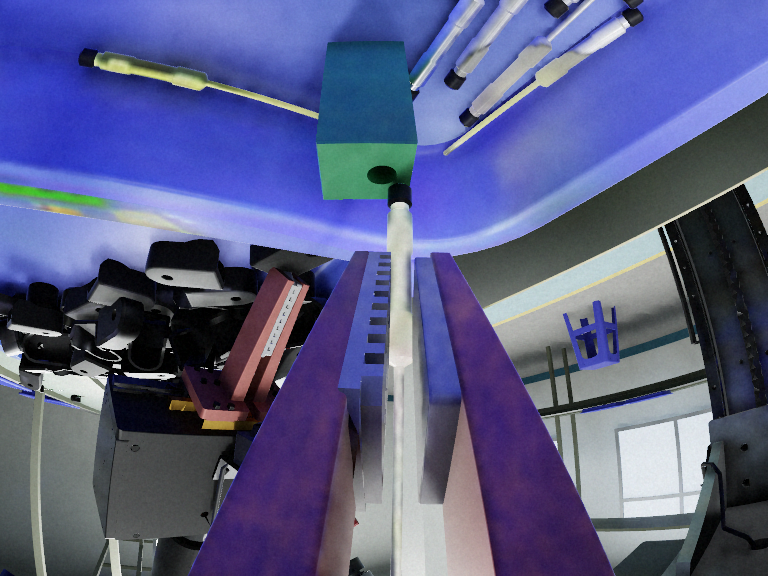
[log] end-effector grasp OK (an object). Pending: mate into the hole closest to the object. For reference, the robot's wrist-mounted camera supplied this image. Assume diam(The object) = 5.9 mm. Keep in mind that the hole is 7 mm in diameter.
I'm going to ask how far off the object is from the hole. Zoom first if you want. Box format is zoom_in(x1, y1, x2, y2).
zoom_in(290, 120, 480, 310)
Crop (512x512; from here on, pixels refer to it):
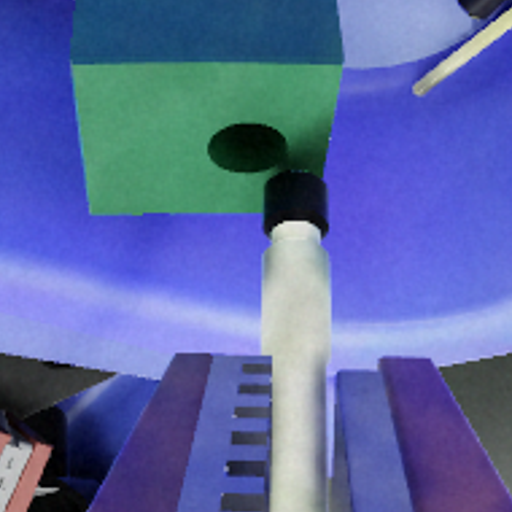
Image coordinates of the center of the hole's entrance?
[247, 148]
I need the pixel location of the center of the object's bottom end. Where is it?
[295, 185]
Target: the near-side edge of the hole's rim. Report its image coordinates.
[245, 122]
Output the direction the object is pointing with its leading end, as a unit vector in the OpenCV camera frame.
[0.02, -0.91, 0.40]
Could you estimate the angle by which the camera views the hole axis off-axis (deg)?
50°
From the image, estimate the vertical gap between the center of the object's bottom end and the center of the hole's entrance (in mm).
1.2 mm
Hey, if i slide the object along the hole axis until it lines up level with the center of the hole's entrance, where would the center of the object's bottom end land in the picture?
[294, 175]
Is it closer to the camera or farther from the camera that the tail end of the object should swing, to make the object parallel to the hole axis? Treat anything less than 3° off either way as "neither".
neither
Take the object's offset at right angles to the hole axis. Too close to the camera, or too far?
Too far.
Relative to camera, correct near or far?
Near
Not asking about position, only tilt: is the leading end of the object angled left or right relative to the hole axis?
right
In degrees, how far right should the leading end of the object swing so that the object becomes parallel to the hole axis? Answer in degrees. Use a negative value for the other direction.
-3
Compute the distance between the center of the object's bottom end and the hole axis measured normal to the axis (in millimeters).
5.8 mm
